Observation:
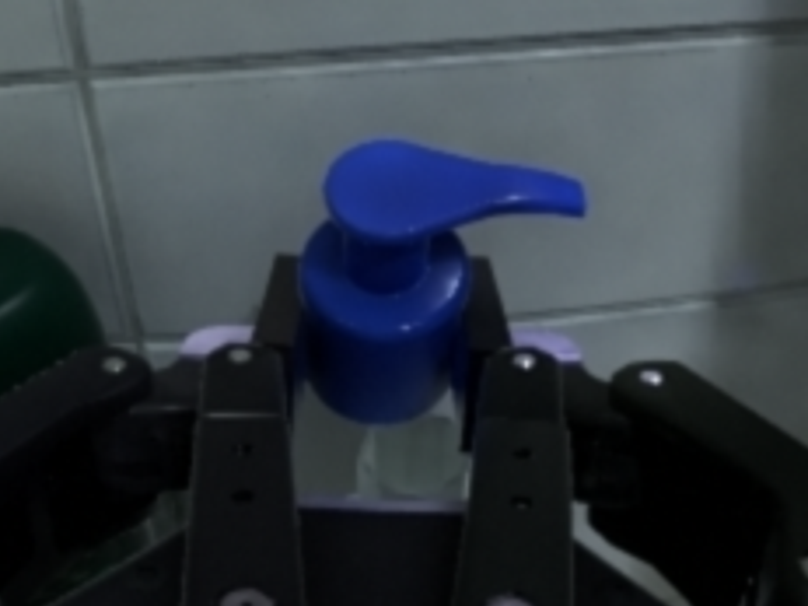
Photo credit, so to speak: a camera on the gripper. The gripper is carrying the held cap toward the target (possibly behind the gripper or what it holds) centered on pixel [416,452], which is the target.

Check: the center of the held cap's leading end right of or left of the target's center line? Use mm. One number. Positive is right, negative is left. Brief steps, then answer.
Lower end at (380, 357), target at (416, 452)
Gap along the axis ≈ 26.4 mm
Pushed straight on, it lands at (380, 446)
Its miss has a component of 35.2 px left
Scale that way ≈ 4.72 px/mm
Offset = 35.2 / 4.72 = 7.5 mm
So: -7.5
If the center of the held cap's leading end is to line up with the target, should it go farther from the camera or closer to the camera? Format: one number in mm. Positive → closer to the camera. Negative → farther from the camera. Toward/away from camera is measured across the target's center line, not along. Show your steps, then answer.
Lower end at (380, 357), target at (416, 452)
Gap along the axis ≈ 26.4 mm
Pushed straight on, it lands at (380, 446)
Its miss has a component of 6.3 px farther from the camera
Scale that way ≈ 3.47 px/mm
Offset = 6.3 / 3.47 = 1.8 mm
So: 1.8
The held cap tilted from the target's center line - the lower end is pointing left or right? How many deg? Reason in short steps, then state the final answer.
Lower end at (380, 357)
50 mm back along its center line: (387, 189)
If it were straight, that would be at (374, 134)
The difference has a component of 13.3 px right
At about 6.25 px/mm, that's 13.3 / 6.25 = 2.1 mm
Its top leans asin(2.1 / 50) = 2° that way, so its lower end points left
So: left, 2°
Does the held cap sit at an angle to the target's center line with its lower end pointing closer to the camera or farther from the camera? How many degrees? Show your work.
Lower end at (380, 357)
50 mm back along its center line: (387, 189)
If it were straight, that would be at (374, 134)
The difference has a component of 44.4 px closer to the camera
At about 3.23 px/mm, that's 44.4 / 3.23 = 13.7 mm
Its top leans asin(13.7 / 50) = 16° that way, so its lower end points farther from the camera
So: farther, 16°
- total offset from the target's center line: 7.7 mm
